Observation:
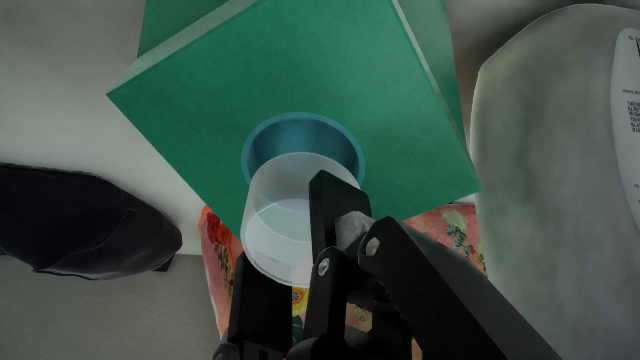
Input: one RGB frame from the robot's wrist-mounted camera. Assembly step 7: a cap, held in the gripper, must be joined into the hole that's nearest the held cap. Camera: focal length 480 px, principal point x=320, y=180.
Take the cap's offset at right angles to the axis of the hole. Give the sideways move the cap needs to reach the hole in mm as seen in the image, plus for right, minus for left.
-2.5 mm
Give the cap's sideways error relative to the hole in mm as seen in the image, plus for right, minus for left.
+2.5 mm
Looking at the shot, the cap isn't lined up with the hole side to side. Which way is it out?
Right
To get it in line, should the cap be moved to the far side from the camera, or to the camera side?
To the camera side, 4.6 mm.
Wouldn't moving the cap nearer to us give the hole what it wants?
Yes
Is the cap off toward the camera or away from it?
away
